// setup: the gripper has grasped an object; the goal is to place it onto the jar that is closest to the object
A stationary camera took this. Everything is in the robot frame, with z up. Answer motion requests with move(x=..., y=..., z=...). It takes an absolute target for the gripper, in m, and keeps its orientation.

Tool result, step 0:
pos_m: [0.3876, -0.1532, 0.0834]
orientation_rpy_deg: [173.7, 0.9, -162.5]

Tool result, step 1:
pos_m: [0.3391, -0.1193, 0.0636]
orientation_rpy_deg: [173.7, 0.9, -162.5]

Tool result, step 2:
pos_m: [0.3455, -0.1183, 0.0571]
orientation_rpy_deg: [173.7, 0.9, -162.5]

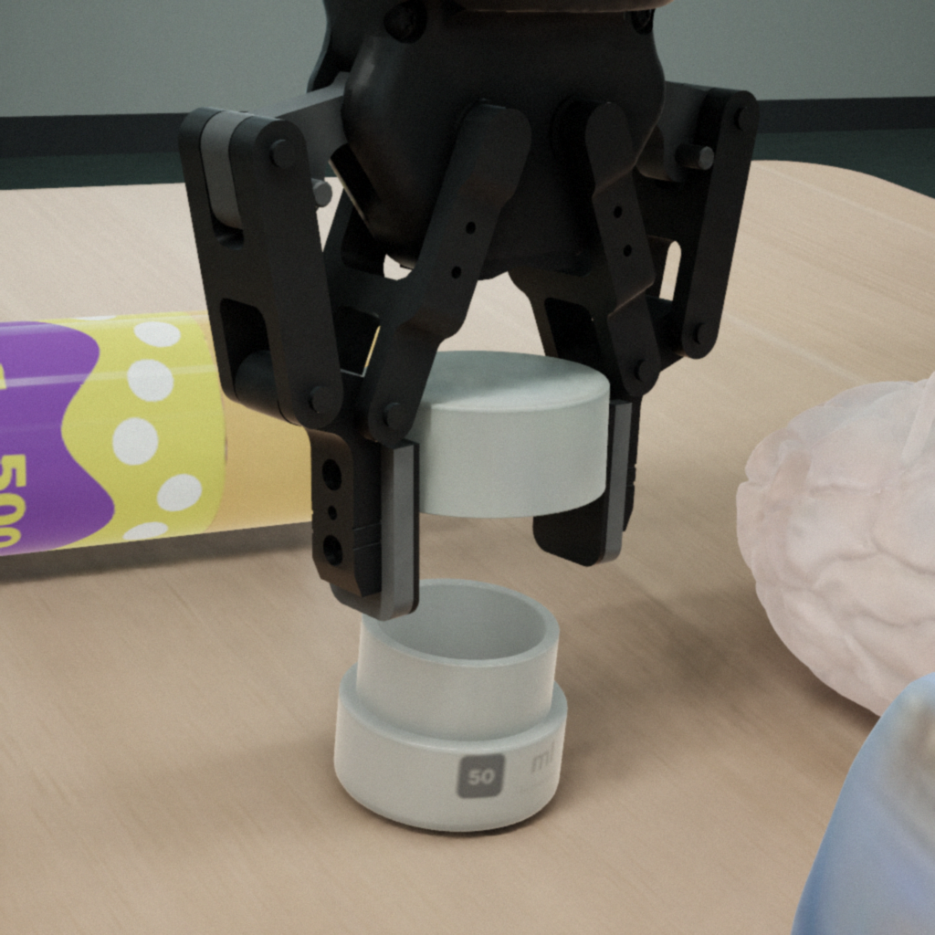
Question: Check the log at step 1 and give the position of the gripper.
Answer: [0.3391, -0.1193, 0.0636]

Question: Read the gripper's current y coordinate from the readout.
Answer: -0.1183

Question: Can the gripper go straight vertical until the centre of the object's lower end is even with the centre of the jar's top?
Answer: move(x=0.3455, y=-0.1183, z=0.0221)

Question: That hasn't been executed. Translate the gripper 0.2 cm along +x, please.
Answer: move(x=0.3475, y=-0.1183, z=0.0571)
